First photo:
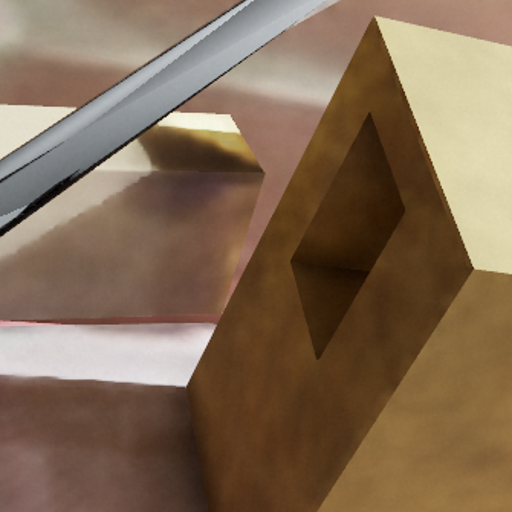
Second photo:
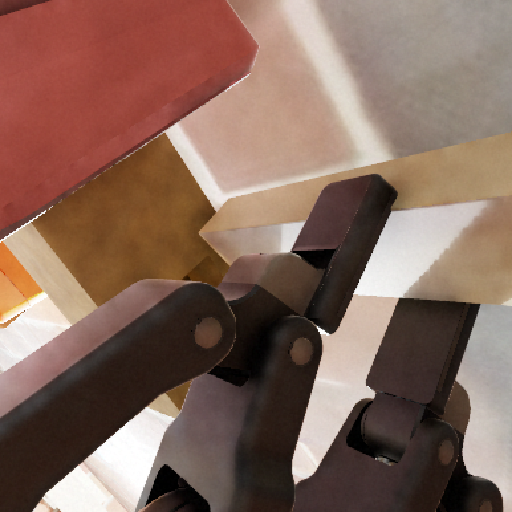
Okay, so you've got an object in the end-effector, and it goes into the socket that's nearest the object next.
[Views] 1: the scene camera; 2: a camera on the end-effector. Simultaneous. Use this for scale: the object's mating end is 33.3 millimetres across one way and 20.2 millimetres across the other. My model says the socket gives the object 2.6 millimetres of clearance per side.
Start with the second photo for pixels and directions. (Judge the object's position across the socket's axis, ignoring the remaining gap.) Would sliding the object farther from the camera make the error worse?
Yes
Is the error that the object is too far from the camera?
Yes
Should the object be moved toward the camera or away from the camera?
toward the camera
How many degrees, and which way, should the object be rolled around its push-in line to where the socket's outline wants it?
9.5° clockwise.
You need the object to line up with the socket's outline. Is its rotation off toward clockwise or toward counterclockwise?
It's off toward counterclockwise.
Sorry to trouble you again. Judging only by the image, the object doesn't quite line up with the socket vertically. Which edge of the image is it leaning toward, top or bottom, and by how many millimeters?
Top, 27.6 mm
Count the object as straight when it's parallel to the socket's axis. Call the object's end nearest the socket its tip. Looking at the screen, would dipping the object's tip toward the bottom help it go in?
Yes
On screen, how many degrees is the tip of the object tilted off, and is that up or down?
1.9°, up
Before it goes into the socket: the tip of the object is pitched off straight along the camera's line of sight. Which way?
Away from the lens
